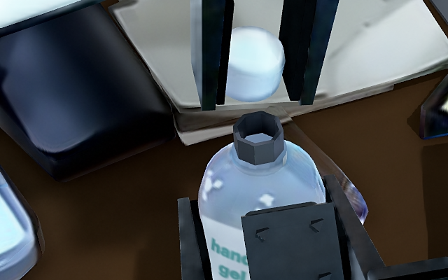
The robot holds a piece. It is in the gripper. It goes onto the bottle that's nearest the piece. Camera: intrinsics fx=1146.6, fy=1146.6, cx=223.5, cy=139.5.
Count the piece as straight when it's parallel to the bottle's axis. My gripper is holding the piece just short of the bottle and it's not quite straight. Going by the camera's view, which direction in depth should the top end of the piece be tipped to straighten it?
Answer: Away from the camera
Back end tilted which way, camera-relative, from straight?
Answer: Toward the camera.
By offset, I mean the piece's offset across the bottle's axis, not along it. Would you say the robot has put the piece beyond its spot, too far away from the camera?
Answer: No
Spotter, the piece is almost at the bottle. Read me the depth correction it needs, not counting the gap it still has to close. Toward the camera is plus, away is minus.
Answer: -2.9 mm
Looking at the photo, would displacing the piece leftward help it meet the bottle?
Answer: No
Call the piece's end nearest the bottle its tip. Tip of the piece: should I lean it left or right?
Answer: Right.
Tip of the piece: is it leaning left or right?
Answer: Left.
